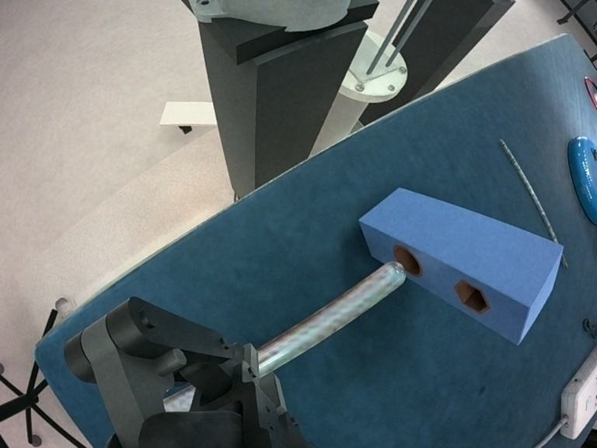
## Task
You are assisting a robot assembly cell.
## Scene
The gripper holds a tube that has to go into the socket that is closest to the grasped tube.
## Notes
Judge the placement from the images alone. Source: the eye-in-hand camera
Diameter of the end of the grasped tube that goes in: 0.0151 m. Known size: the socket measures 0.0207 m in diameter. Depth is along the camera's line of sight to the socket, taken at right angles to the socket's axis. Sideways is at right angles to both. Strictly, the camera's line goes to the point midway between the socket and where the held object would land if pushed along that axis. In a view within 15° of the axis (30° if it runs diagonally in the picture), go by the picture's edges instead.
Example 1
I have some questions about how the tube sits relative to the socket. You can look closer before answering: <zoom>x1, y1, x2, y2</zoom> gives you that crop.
<zoom>300, 230, 440, 370</zoom>
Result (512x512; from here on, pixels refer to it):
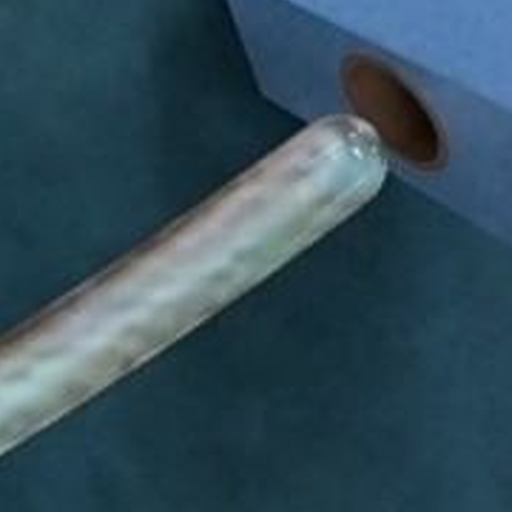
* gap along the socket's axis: 6.2 mm

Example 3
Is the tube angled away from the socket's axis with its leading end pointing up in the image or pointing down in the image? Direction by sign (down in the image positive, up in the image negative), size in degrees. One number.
+5

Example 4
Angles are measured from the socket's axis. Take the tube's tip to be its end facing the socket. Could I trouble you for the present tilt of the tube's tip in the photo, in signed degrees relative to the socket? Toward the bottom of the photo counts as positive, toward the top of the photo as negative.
+5°

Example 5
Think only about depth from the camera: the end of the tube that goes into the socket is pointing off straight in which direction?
Toward the camera

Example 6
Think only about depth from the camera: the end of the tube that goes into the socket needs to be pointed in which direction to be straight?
Away from the camera
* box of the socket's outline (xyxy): [348, 63, 439, 162]
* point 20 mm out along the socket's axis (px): [307, 191]
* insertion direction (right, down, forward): [0.79, -0.57, 0.23]
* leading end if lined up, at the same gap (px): [367, 137]
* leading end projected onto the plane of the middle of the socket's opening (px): [400, 111]
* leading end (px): [375, 135]
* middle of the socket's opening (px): [392, 113]
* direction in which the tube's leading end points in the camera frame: [0.84, -0.53, 0.12]
